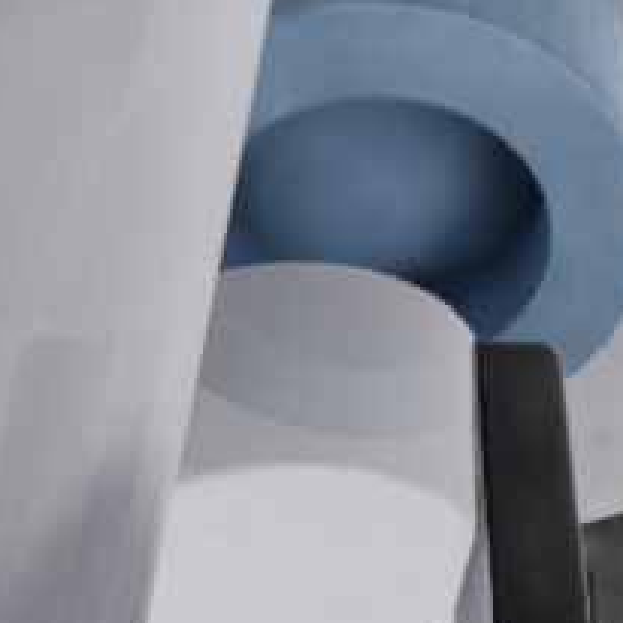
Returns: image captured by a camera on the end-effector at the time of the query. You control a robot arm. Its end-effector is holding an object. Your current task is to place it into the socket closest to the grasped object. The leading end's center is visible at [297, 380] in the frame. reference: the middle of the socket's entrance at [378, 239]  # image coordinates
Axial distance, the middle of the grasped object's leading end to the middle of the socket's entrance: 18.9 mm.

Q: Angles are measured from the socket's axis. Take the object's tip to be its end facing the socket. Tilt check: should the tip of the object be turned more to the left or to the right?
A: right

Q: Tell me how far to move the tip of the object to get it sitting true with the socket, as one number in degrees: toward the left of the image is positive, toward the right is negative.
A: -4°

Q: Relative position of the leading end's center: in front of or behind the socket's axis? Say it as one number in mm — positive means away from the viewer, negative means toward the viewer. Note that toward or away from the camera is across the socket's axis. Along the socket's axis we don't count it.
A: 0

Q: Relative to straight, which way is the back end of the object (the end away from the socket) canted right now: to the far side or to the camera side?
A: Far side

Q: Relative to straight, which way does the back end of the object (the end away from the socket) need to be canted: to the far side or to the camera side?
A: Camera side
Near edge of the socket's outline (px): [395, 96]
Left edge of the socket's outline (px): [201, 223]
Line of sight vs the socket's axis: 38 degrees
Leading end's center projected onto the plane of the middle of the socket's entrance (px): [317, 231]
